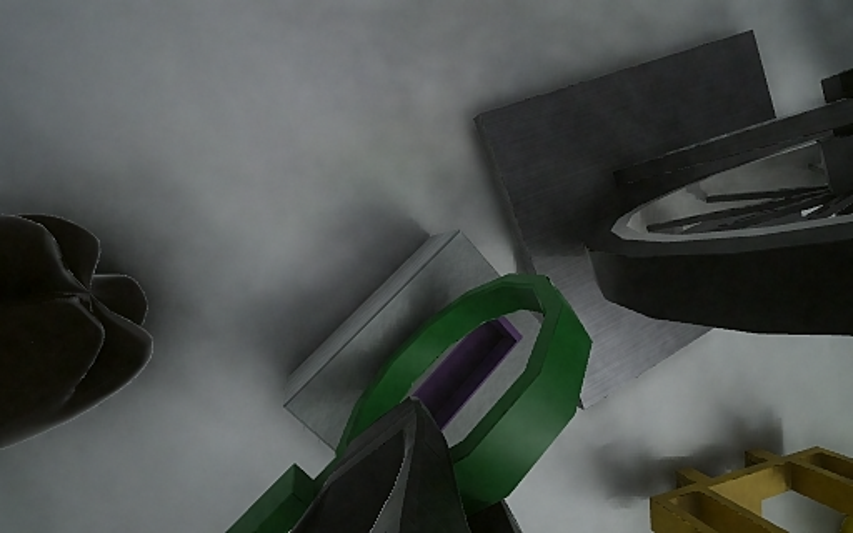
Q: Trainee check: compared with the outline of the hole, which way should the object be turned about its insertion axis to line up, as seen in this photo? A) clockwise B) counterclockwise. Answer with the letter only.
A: B
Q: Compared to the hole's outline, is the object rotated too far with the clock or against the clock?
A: with
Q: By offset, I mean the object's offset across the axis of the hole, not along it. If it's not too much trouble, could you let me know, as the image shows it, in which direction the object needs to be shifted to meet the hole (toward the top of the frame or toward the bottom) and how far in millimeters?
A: Toward the bottom of the frame, 13.9 mm
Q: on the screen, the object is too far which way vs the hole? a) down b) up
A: b
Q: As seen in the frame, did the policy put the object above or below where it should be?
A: Above
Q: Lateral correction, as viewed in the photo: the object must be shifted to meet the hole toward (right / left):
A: Right
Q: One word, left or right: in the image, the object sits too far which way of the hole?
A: left
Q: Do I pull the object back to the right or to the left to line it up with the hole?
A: right
